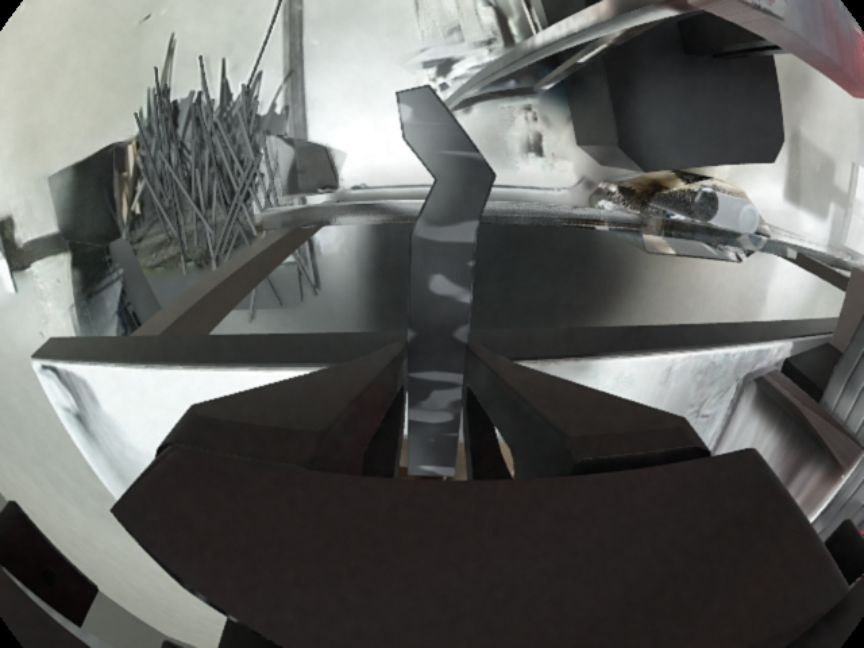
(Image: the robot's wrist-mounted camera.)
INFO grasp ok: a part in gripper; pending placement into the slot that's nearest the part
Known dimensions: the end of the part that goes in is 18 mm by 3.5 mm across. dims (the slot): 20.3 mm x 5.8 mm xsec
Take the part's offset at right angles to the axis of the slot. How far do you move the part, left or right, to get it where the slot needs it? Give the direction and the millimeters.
4.2 mm left
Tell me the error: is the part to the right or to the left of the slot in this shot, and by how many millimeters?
To the right, 4.2 millimeters
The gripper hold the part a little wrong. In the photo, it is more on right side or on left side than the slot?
Right side
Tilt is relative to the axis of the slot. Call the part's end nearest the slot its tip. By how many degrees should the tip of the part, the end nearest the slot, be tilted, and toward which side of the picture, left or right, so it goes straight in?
4.6° to the left
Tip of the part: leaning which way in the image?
Right
